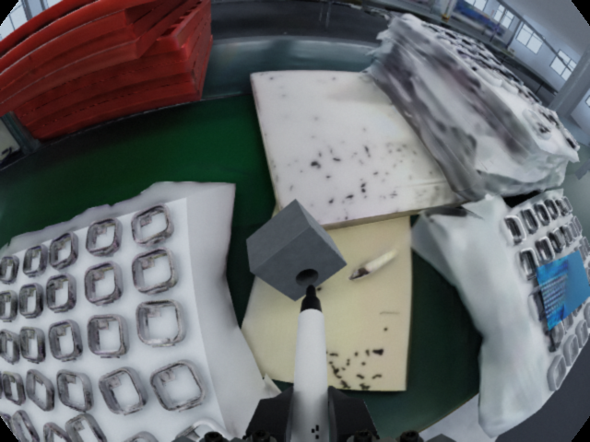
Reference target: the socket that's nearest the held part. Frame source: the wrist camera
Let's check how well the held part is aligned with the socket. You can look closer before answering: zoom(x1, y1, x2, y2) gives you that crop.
zoom(260, 240, 370, 350)
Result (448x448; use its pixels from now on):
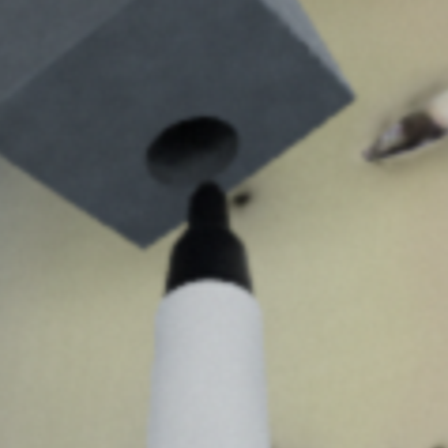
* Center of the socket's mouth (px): [192, 152]
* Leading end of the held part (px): [208, 185]
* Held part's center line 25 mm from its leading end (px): [208, 281]
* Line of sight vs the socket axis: 48°
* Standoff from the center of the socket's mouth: 10.9 mm
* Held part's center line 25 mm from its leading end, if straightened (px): [249, 288]
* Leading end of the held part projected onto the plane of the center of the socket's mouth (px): [192, 145]
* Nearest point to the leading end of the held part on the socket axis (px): [208, 192]
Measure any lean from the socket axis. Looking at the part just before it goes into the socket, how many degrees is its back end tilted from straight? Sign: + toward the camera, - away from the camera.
+11°
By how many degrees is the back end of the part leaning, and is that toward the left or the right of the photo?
13°, toward the left.
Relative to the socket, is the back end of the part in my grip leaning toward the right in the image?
No
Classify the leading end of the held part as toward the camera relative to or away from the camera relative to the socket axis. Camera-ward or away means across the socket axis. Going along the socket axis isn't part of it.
Toward
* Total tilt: 17°
